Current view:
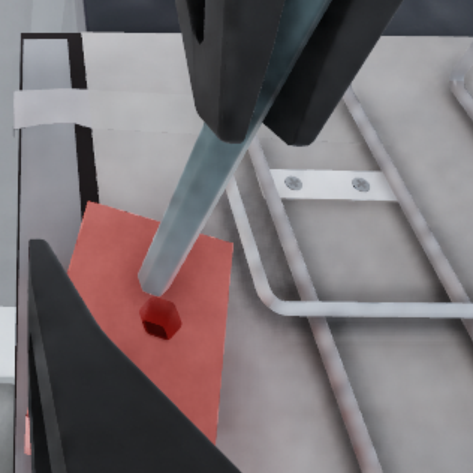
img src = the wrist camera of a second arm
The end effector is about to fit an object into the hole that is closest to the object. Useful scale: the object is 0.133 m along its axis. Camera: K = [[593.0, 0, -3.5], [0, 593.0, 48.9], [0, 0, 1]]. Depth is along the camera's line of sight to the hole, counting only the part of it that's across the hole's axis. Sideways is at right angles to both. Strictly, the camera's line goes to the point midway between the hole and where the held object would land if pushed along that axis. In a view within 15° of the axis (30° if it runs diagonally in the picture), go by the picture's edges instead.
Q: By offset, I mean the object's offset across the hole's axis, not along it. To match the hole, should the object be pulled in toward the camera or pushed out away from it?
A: Pulled in
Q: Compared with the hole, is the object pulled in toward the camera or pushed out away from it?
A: Pushed out
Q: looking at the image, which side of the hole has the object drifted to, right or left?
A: left
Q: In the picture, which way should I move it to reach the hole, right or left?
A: right
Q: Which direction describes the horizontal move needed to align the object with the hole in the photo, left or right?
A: Right
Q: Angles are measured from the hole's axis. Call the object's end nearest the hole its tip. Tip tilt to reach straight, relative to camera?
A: 3° toward the camera.
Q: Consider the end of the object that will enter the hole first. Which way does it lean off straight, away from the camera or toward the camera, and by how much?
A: Away from the camera, 3°
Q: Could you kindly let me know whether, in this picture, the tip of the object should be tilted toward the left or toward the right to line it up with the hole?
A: The tip should be tilted toward the right.
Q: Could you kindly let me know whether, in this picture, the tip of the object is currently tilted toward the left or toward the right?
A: The tip is tilted toward the left.
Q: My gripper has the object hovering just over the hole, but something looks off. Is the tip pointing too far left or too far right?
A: Too far left.
